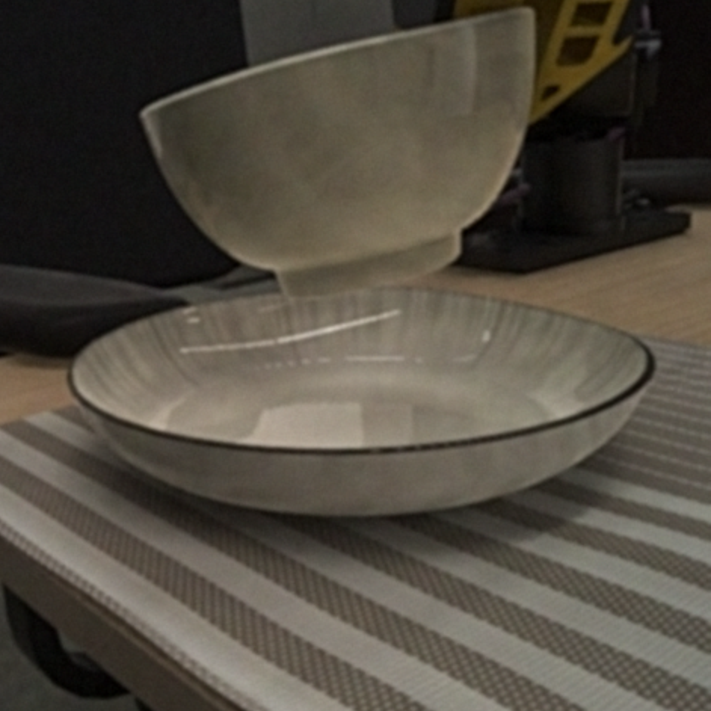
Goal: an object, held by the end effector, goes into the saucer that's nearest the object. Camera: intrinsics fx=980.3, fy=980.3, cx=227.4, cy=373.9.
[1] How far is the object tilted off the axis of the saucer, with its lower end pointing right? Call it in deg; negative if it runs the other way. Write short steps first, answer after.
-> Lower end at [369, 276]
50 mm back along its center line: [337, 120]
If it were straight, that would be at [367, 115]
The difference has a component of 30.2 px left
At about 3.27 px/mm, that's 30.2 / 3.27 = 9.2 mm
Its upper end leans asin(9.2 / 50) = 11° that way, so its lower end points right
Answer: 11
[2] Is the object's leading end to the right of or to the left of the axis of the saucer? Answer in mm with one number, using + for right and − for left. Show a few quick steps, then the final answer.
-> Lower end at [369, 276], saucer at [349, 352]
Gap along the axis ≈ 23.3 mm
Pushed straight in, it lands at [370, 346]
Its miss has a component of 21.2 px right
Scale that way ≈ 3.1 px/mm
Offset = 21.2 / 3.1 = 6.8 mm
Answer: 6.8
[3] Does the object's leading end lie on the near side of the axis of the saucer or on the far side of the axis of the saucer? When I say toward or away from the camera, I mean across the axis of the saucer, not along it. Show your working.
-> Lower end at [369, 276], saucer at [349, 352]
Gap along the axis ≈ 23.3 mm
Pushed straight in, it lands at [370, 346]
Its miss has a component of 5.6 px to the far side
Scale that way ≈ 0.83 px/mm
Offset = 5.6 / 0.83 = 6.7 mm
Answer: Far side
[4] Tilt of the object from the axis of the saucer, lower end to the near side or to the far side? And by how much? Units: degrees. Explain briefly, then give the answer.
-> If it were straight, the object would be seen about 79° from end-on
It's seen about 81° from end-on
Its upper end leans 81 - 79 = 2° to the far side, so its lower end points to the near side
Answer: Near side, 2°
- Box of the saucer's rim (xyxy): [76, 294, 641, 452]
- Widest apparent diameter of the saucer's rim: 565 px
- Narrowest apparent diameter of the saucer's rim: 157 px
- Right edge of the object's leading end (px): [459, 257]
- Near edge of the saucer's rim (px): [347, 452]
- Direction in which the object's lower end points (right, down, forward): [0.23, 0.95, 0.22]
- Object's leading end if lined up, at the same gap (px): [348, 281]
